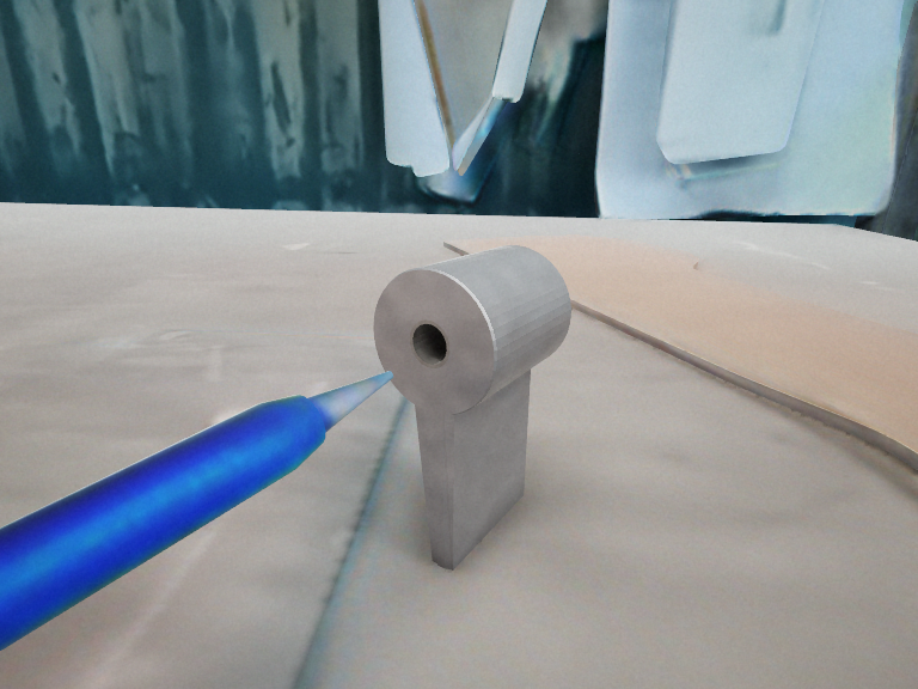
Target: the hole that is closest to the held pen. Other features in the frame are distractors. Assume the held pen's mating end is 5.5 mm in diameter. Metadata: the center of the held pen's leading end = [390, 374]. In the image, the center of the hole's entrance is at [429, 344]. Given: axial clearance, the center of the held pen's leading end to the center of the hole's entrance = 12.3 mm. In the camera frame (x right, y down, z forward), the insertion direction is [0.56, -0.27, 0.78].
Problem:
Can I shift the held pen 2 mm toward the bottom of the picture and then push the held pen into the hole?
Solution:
No. That move goes the wrong way. Tilt the held pen's tail end 2.6° toward the top of the picture and 6.5° nearer to the camera, pivoting on its leading end. Move the held pen 2 mm toward the top of the picture. Then guide it straight in.
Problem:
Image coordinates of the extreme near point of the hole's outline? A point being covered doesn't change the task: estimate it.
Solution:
[444, 337]
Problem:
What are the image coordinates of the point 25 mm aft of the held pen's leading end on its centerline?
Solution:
[271, 439]
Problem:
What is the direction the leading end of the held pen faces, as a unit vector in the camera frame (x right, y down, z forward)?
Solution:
[0.62, -0.35, 0.71]
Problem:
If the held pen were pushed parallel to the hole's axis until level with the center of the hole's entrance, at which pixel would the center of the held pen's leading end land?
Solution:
[430, 355]
